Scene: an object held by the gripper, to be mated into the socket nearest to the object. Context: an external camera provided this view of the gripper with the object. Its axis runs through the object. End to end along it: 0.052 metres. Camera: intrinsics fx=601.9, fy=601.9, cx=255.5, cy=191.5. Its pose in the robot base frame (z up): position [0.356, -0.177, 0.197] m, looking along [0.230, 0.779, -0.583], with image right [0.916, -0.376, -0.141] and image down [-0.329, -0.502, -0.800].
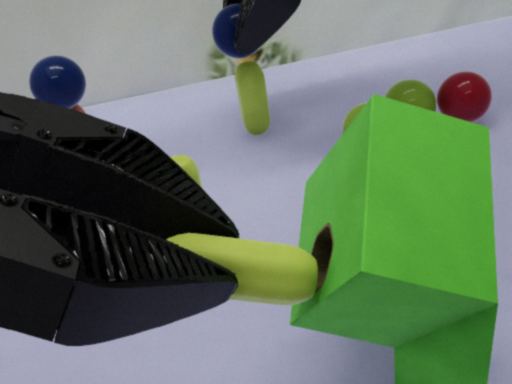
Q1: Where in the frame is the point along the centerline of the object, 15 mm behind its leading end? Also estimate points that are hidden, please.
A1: (270, 273)

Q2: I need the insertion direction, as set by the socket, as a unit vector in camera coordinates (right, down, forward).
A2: [0.96, 0.24, 0.17]

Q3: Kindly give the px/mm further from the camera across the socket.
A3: 0.9

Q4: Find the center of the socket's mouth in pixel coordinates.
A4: (319, 258)

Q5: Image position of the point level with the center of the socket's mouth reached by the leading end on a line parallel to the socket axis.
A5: (318, 279)

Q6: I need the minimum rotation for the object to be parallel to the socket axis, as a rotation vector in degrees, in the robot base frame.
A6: [3, 7, 0]

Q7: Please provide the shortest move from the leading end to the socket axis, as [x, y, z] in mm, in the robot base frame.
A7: [4.0, 6.3, 2.7]

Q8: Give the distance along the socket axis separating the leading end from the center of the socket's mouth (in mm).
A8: 1.7

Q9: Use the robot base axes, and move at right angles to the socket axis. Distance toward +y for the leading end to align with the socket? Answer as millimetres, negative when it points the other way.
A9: 6.3

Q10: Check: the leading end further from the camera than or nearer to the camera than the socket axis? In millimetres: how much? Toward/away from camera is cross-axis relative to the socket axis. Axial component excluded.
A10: 3.6 mm nearer

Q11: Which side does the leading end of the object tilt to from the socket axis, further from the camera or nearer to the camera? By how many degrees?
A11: 5 degrees nearer

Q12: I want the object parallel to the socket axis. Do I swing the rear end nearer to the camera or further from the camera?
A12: Nearer

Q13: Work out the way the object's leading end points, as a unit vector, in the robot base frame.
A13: [0.88, -0.36, -0.30]

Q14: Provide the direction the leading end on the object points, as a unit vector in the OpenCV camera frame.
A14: [0.99, 0.13, 0.10]

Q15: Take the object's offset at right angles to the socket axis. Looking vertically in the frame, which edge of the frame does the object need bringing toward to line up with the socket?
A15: The top edge

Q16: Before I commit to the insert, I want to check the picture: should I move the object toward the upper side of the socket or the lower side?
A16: Move it toward the upper side in the picture.

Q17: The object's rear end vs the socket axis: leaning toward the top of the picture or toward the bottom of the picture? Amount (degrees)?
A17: 6 degrees down

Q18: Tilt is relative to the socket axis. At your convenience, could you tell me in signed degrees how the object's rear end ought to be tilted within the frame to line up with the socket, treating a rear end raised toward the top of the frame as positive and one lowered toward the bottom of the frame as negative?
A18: +6°
